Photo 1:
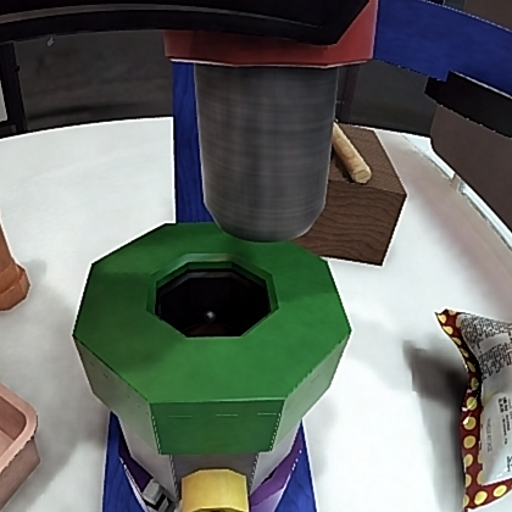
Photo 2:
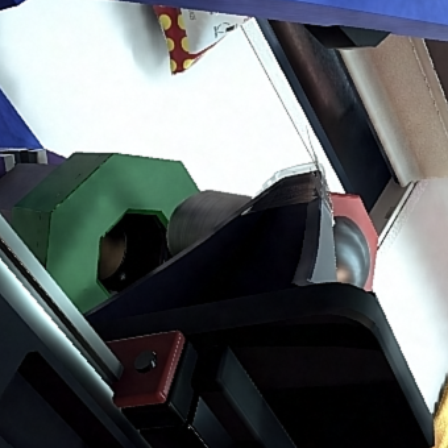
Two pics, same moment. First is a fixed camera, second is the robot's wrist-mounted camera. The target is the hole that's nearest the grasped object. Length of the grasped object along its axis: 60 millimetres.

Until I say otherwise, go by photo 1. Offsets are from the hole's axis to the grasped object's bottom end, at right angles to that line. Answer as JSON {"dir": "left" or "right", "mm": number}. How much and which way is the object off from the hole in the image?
{"dir": "right", "mm": 10}

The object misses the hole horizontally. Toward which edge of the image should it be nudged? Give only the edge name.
left

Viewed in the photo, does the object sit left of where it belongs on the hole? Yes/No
No

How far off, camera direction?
5 mm too far from the camera.

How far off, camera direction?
5 mm too far from the camera.

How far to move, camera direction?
5 mm toward the camera.

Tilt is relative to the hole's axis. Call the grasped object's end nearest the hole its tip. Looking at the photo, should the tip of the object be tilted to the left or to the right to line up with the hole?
To the left.
